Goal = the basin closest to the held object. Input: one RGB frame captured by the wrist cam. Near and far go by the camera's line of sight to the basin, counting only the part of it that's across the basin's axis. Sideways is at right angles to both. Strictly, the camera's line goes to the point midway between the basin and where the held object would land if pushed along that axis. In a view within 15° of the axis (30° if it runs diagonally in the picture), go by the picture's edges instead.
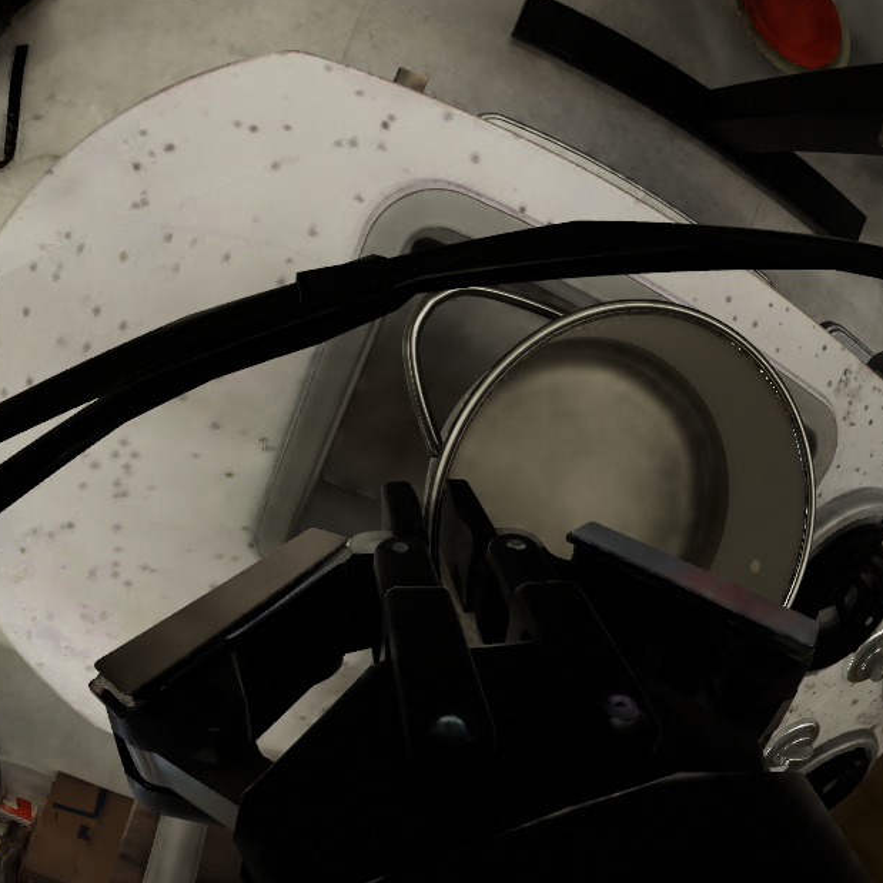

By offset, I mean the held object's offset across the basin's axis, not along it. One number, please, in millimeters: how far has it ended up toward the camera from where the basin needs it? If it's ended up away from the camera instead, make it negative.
+25 mm
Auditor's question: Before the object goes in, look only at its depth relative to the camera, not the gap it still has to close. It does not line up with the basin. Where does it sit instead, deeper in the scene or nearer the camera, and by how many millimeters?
Nearer the camera, 25 mm
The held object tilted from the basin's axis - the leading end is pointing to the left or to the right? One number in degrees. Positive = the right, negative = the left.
-11
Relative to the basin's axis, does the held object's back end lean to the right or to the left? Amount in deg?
11 deg right
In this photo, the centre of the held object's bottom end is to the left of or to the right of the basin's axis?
Left
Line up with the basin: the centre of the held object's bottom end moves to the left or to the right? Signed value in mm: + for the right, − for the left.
1
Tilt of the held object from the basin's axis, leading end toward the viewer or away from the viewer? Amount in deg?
15 deg away
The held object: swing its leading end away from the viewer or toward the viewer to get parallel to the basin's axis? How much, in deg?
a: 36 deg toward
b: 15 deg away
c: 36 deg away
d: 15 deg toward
d
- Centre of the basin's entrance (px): (579, 498)
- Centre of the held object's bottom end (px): (576, 498)
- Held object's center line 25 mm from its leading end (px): (601, 512)
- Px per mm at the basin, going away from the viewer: 1.9
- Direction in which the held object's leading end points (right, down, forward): [0.06, -0.13, 0.99]
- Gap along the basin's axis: 34 mm
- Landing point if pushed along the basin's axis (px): (553, 459)
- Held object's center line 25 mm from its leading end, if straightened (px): (597, 535)
